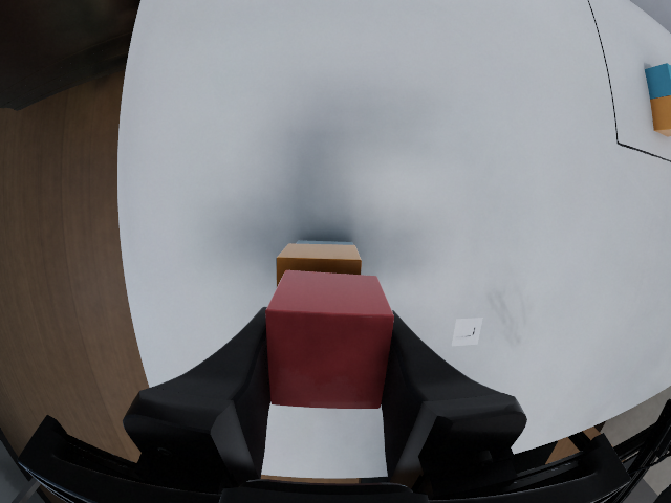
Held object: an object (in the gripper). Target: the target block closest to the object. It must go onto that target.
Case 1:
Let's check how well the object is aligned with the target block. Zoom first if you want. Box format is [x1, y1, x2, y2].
[240, 220, 410, 390]
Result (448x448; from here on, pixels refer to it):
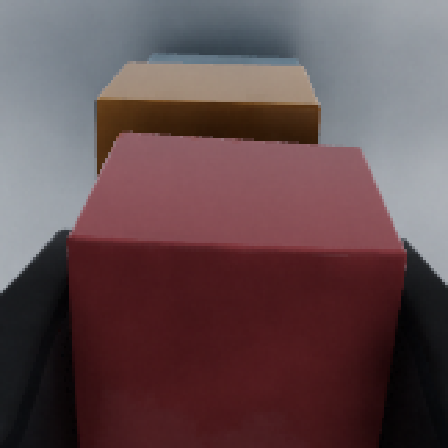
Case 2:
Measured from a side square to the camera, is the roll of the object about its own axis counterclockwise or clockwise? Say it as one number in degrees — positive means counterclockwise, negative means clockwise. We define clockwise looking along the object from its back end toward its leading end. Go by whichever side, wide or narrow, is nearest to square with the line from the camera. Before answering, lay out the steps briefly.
Across its leading end, its midline runs from (118,242) to (352,253)
Square to the camera, that would run from (118,245) to (352,250)
So it's rolled about 1° clockwise
Answer: -1
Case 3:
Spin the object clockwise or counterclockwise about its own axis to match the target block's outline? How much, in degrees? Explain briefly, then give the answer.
Across its leading end, its midline runs from (118,242) to (352,253)
Matched to the target block, that would run from (118,244) to (352,251)
So it's rolled about 1° clockwise
Answer: counterclockwise, 1 degree
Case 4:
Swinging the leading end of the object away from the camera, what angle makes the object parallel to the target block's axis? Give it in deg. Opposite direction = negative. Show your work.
If it were straight, the object would be seen about 23° from end-on
It's seen about 26° from end-on
Its back end leans 26 - 23 = 3° away from the camera, so its leading end points toward the camera
Answer: 3
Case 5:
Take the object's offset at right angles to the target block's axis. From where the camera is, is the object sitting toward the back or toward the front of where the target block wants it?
back
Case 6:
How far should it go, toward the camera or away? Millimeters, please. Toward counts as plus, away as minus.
+3.1 mm
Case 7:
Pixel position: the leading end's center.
(235,249)
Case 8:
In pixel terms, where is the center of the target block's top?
(205,209)
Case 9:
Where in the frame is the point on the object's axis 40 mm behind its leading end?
(232,385)
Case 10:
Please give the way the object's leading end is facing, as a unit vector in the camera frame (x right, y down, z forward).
[-0.01, -0.24, 0.97]
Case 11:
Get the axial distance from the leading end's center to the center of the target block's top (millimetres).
10.1 mm
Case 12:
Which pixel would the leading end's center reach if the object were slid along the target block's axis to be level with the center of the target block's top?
(236,227)
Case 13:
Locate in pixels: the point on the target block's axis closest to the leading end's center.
(202,229)
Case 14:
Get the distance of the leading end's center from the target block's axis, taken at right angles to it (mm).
6.6 mm
